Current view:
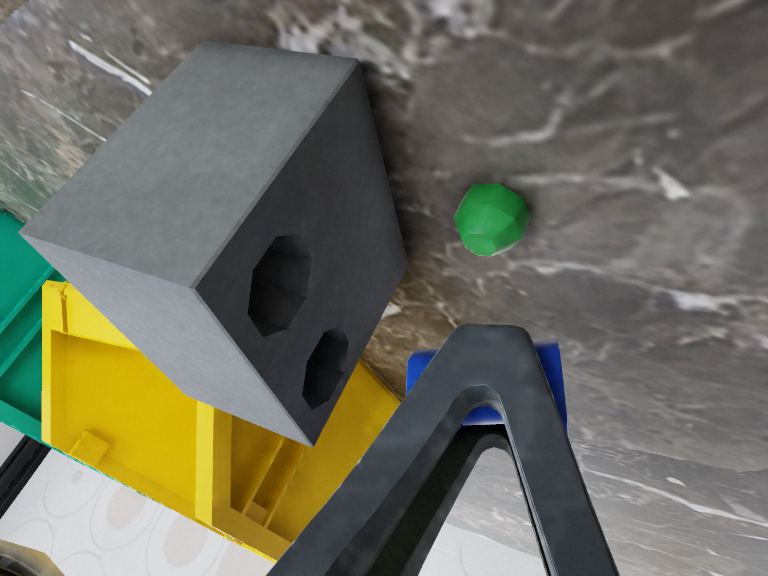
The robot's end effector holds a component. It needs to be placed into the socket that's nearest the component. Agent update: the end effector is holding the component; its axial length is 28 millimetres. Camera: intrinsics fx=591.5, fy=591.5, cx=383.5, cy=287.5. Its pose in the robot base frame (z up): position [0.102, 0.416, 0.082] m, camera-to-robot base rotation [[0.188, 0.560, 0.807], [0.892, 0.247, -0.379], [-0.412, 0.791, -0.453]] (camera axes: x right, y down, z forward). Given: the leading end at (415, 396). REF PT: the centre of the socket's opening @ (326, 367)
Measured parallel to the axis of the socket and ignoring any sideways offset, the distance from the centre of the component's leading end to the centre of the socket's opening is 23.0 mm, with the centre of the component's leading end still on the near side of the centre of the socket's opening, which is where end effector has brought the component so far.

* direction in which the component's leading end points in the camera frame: [-0.96, 0.10, 0.25]
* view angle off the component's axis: 78 degrees
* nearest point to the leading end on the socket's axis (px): (422, 400)
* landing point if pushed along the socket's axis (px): (317, 362)
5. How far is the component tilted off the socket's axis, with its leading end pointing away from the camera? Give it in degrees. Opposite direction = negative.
-3
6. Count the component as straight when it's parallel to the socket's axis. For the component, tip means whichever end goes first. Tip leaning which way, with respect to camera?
Toward the camera.
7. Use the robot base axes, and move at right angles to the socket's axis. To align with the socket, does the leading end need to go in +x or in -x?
+x
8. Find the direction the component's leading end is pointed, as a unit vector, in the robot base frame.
[0.07, -0.93, 0.37]
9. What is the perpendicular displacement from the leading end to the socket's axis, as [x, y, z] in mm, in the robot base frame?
[5.1, 0.0, -1.4]
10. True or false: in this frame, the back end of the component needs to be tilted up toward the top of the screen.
False
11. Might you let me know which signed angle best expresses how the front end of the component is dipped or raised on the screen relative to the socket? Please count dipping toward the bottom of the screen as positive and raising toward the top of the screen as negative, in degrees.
+22°
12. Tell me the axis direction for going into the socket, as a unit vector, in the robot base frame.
[0.00, -1.00, 0.00]
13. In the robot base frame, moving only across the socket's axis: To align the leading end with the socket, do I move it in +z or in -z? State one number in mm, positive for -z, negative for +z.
1.4
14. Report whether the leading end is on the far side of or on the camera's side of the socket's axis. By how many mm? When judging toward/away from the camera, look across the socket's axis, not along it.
camera's side, 5.3 mm
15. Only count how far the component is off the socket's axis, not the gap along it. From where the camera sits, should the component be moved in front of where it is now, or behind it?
behind
